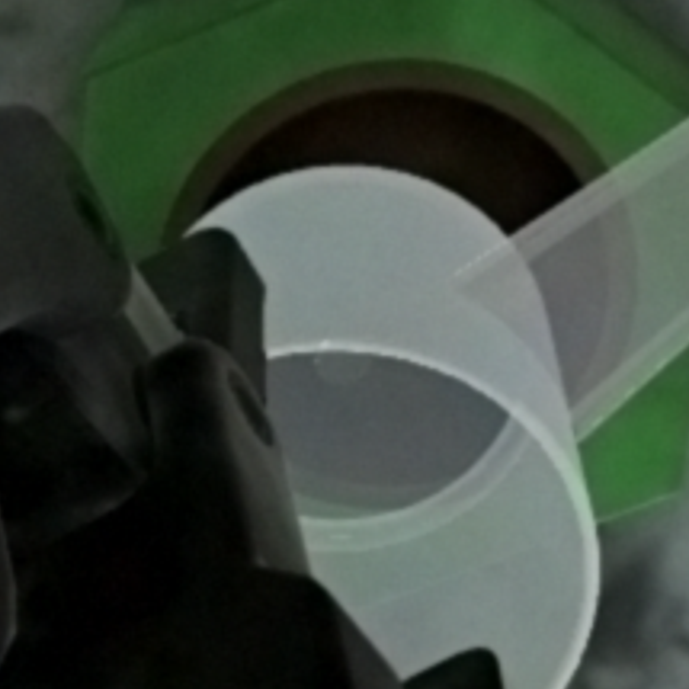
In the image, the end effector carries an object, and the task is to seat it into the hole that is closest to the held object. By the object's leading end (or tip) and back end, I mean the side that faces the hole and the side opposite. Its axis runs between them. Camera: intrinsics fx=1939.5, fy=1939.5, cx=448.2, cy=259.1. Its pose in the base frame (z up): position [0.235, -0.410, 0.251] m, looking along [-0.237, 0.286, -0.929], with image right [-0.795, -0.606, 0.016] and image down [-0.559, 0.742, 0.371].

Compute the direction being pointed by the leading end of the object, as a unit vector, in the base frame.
[0.01, 0.01, -1.00]
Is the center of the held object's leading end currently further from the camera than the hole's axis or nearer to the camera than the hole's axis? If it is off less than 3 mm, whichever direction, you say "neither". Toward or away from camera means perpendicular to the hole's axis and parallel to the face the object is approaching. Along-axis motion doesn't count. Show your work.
Leading end at (342,356), hole at (396,295)
Gap along the axis ≈ 3.3 mm
Pushed straight in, it lands at (343,343)
Its miss has a component of 51.7 px further from the camera
Scale that way ≈ 8.42 px/mm
Offset = 51.7 / 8.42 = 6.1 mm
Final answer: further
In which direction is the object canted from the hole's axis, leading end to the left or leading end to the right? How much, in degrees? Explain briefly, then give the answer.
Leading end at (342,356)
30 mm back along its center line: (334,490)
If it were straight, that would be at (331,490)
The difference has a component of 3.4 px to the right
At about 10.72 px/mm, that's 3.4 / 10.72 = 0.3 mm
Its back end leans asin(0.3 / 30) = 1° that way, so its leading end points to the left
Final answer: left, 1°
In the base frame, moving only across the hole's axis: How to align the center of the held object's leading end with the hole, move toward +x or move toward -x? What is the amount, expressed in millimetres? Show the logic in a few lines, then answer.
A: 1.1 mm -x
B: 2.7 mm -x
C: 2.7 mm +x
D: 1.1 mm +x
Move to the right ≈ 5.4 mm, along [-0.83, -0.55, 0.00]
Move further from the camera ≈ -6.1 mm, along [-0.55, 0.83, 0.00]
x: 5.4 × -0.83 + -6.1 × -0.55 = -1.1 mm
Final answer: A
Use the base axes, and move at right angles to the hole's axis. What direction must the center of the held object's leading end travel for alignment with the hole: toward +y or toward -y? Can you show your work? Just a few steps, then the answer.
Move to the right ≈ 5.4 mm, along [-0.83, -0.55, 0.00]
Move further from the camera ≈ -6.1 mm, along [-0.55, 0.83, 0.00]
y: 5.4 × -0.55 + -6.1 × 0.83 = -8.0 mm
Final answer: -y
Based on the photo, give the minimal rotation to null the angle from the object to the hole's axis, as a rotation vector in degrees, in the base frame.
[0, 0, 0]
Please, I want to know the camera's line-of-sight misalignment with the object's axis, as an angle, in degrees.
25°
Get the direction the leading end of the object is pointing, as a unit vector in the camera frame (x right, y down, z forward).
[-0.03, -0.37, 0.93]
